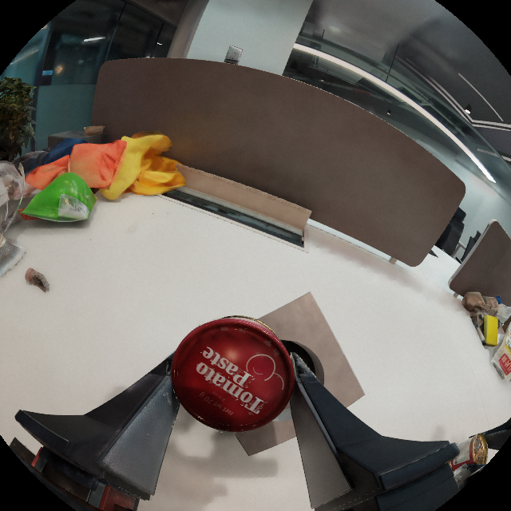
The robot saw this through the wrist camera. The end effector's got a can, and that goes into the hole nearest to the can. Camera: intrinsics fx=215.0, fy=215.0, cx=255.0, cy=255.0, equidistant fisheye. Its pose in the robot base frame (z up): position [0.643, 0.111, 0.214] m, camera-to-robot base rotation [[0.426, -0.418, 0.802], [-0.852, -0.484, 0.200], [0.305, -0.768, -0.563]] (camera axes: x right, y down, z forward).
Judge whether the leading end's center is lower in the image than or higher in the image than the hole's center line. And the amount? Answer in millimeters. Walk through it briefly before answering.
Leading end at (238, 361), hole at (282, 381)
Gap along the axis ≈ 14.5 mm
Pushed straight in, it lands at (240, 359)
Its miss has a component of 23.3 px up in the image
Scale that way ≈ 1.49 px/mm
Offset = 23.3 / 1.49 = 15.6 mm
Answer: Higher, 15.6 mm

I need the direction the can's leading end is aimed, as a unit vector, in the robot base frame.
[0.66, 0.06, -0.75]

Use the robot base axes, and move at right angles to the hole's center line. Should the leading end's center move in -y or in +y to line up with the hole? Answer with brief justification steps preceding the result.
Move right ≈ 27.2 mm, along [0.42, -0.85, 0.31]
Move down in the image ≈ 15.7 mm, along [-0.69, -0.52, -0.50]
y: 27.2 × -0.85 + 15.7 × -0.52 = -31.3 mm
Answer: -y

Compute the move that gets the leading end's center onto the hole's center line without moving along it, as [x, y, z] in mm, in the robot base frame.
[0.7, -31.4, 0.5]

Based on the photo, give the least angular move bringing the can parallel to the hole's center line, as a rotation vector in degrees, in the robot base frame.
[-3, 5, -2]

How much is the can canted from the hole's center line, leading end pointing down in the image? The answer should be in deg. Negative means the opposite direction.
-6

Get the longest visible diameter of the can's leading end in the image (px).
94 px

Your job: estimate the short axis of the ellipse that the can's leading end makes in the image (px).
87 px

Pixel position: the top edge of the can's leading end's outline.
(238, 315)

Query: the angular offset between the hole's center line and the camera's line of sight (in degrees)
14°

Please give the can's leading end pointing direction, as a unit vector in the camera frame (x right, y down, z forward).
[0.00, 0.27, 0.96]

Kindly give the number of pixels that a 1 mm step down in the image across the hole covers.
1.5

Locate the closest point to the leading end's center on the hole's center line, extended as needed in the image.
(285, 386)
